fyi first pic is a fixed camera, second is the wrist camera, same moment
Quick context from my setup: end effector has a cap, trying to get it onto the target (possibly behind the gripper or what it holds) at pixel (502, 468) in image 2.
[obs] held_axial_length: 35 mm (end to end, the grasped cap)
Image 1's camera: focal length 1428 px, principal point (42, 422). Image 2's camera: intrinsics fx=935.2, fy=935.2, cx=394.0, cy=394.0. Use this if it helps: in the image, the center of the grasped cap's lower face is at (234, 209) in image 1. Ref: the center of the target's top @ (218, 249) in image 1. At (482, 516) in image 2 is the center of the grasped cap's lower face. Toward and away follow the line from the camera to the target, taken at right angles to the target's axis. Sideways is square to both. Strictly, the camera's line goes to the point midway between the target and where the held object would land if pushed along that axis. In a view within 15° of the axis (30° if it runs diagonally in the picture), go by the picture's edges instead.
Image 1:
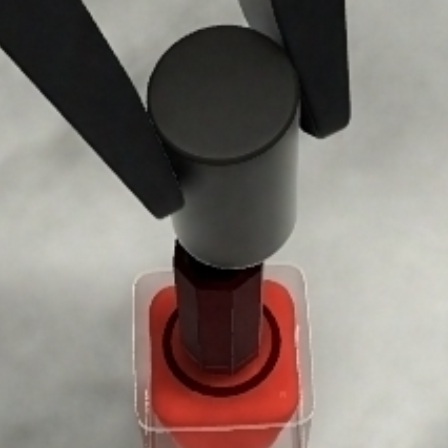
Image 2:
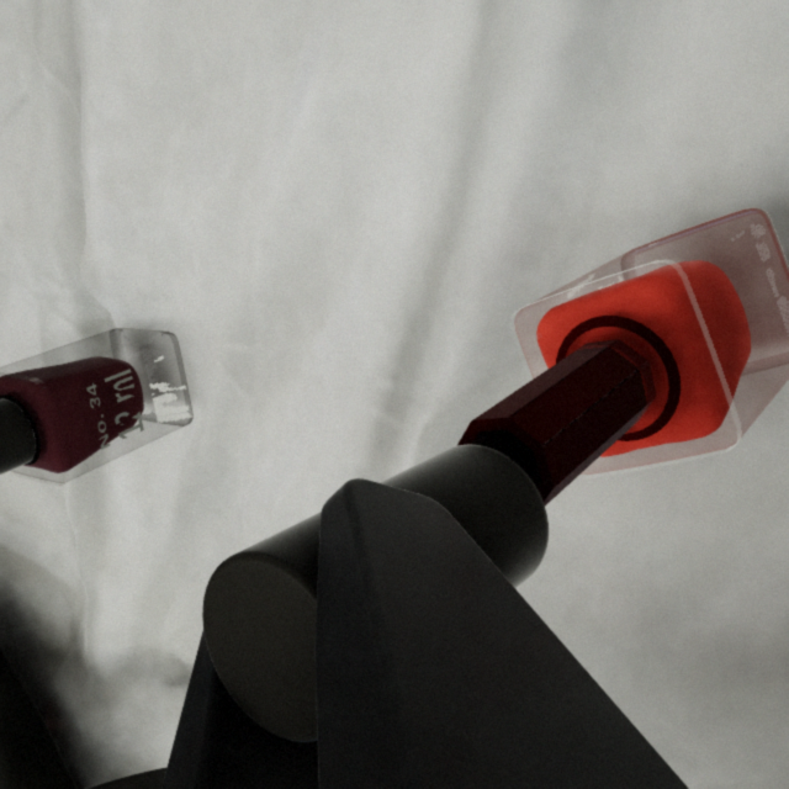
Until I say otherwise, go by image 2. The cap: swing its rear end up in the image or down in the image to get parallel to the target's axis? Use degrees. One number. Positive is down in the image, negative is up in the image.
5
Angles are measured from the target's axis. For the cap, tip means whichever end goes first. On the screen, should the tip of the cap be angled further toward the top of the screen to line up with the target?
Yes
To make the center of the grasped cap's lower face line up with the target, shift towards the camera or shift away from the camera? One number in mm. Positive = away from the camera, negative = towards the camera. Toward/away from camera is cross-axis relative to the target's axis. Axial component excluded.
-4
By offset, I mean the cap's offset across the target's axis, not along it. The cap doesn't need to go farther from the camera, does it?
No, it doesn't.
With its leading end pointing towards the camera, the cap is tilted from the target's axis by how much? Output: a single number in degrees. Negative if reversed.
-4
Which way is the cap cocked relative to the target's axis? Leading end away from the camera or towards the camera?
Away
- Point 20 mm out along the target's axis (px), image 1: (216, 176)
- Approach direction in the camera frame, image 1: [0.13, 0.33, 0.93]
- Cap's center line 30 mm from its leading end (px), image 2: (306, 627)
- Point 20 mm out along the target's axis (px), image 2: (401, 547)
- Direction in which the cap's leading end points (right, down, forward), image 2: [0.58, -0.22, 0.78]
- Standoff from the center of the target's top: 4 mm
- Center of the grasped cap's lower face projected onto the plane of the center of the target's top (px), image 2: (499, 502)
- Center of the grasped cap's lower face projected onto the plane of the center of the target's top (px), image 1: (234, 223)
